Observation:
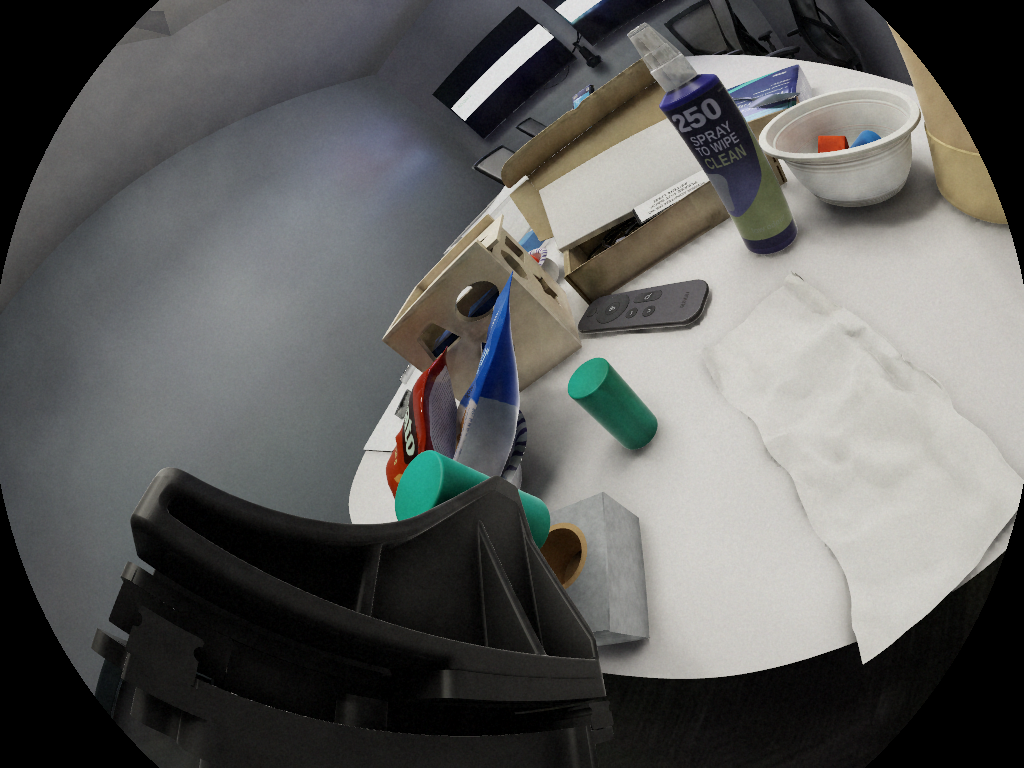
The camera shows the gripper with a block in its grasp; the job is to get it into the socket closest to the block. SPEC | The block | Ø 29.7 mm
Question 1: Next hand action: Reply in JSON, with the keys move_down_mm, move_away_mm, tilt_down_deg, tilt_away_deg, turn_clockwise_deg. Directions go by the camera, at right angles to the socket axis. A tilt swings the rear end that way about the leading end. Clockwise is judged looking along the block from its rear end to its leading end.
{"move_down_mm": 7.1, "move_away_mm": 0.4, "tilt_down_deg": -7, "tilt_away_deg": 8, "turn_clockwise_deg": 0}
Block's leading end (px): [525, 527]
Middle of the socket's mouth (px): [554, 558]
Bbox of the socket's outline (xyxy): [529, 528, 581, 588]
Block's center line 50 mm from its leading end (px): [437, 496]
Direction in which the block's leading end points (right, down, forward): [0.66, 0.47, 0.58]
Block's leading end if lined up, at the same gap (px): [517, 540]
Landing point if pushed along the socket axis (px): [561, 545]
